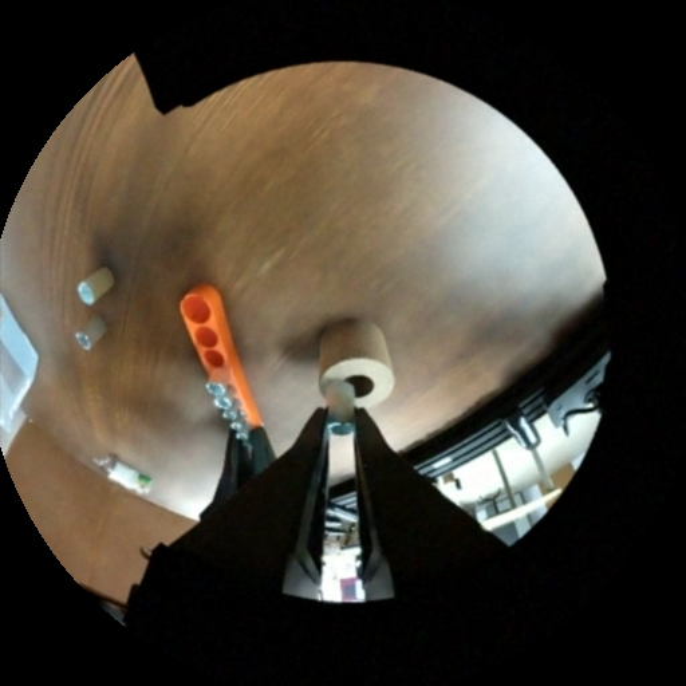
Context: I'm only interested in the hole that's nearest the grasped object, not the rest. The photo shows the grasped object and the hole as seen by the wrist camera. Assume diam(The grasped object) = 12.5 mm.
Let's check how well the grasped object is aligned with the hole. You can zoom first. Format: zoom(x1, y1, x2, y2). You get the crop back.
zoom(290, 320, 430, 460)
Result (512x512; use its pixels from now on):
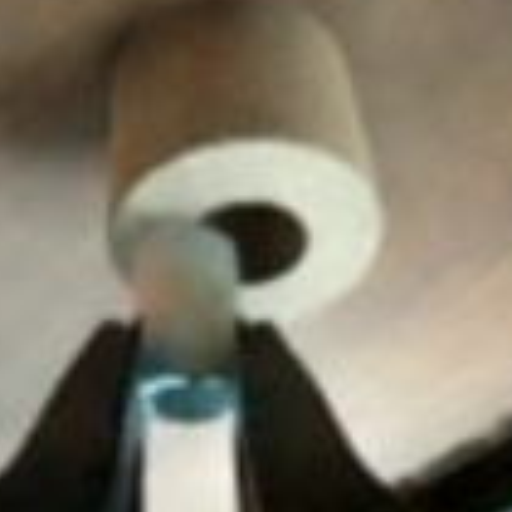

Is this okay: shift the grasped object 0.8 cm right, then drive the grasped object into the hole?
No. Swing the grasped object's rear end 6° closer to the camera, pivoting on its leading end. Then make that move, and slide it straight in.

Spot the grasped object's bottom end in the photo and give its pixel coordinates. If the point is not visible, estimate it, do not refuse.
[185, 252]

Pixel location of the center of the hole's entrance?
[246, 245]

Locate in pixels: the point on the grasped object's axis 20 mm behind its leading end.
[189, 399]

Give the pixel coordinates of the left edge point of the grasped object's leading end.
[135, 255]

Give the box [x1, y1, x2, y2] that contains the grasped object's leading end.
[134, 222, 235, 280]

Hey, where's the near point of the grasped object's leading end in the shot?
[181, 222]

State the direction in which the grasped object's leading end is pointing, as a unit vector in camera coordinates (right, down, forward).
[-0.03, -0.69, 0.72]

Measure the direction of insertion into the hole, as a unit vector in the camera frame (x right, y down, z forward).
[-0.03, -0.61, 0.79]

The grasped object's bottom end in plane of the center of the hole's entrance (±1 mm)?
Yes

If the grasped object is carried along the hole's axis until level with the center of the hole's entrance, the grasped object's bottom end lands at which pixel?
[185, 247]

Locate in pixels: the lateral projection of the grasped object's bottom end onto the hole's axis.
[246, 251]
